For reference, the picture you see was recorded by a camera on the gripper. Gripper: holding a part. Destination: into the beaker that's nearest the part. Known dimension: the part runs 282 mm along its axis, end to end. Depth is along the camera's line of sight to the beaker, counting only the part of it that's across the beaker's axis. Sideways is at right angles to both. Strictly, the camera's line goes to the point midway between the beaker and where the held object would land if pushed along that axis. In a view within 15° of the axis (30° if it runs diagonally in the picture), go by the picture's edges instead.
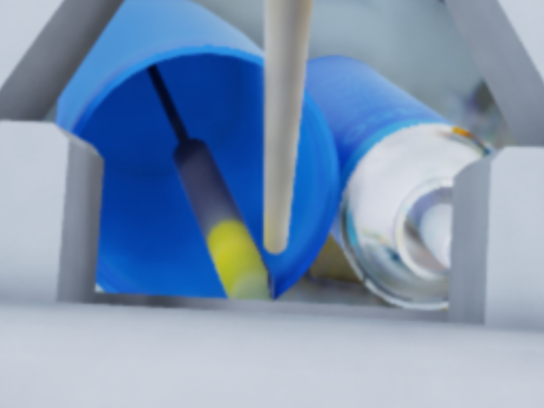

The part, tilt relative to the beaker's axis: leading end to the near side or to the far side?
far side
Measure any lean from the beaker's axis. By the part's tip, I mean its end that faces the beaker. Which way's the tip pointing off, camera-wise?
Away from the camera.
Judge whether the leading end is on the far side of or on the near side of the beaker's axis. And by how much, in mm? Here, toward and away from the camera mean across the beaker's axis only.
16 mm to the far side
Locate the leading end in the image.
(275, 242)
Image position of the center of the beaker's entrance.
(202, 185)
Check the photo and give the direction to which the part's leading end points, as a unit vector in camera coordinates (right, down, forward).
[-0.03, 0.37, 0.93]
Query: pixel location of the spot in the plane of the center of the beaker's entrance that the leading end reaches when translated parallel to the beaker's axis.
(261, 218)
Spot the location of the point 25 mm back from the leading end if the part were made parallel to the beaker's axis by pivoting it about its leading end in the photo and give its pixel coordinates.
(292, 270)
